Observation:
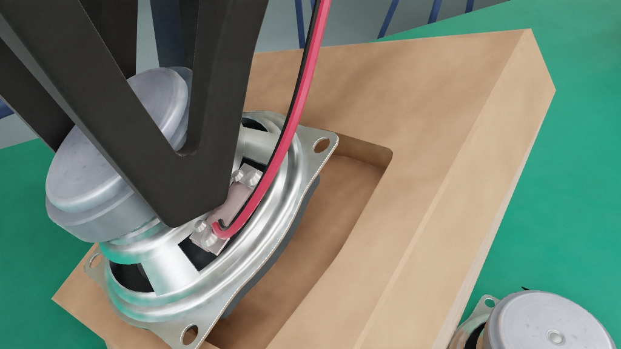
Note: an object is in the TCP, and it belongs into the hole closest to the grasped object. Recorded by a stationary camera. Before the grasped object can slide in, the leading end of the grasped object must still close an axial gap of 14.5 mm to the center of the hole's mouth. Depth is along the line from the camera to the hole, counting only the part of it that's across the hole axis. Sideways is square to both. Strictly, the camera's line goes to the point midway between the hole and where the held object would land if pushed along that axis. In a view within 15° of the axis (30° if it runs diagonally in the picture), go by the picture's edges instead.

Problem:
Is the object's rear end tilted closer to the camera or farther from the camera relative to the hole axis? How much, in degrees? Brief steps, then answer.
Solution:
Leading end at (207, 214)
10 mm back along its center line: (182, 193)
If it were straight, that would be at (182, 191)
The difference has a component of 1.0 px closer to the camera
At about 1.83 px/mm, that's 1.0 / 1.83 = 0.5 mm
Its rear end leans asin(0.5 / 10) = 3° that way, so its leading end points farther from the camera
=> 3° closer
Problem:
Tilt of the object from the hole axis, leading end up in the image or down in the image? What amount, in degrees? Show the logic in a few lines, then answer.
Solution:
Leading end at (207, 214)
10 mm back along its center line: (182, 193)
If it were straight, that would be at (182, 191)
The difference has a component of 0.7 px down in the image
At about 3.94 px/mm, that's 0.7 / 3.94 = 0.2 mm
Its rear end leans asin(0.2 / 10) = 1° that way, so its leading end points up in the image
=> 1° up
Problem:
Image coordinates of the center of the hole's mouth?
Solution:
(255, 221)
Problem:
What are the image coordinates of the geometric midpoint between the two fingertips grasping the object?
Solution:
(145, 190)
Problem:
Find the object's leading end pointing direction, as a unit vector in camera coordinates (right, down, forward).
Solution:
[0.52, 0.58, 0.62]
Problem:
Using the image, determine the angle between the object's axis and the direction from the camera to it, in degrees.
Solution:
56
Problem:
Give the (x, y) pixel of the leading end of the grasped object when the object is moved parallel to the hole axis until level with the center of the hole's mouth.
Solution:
(240, 243)
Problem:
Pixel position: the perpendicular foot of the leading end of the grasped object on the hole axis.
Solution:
(224, 191)
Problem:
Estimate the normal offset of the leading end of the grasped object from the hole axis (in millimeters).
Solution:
7.8
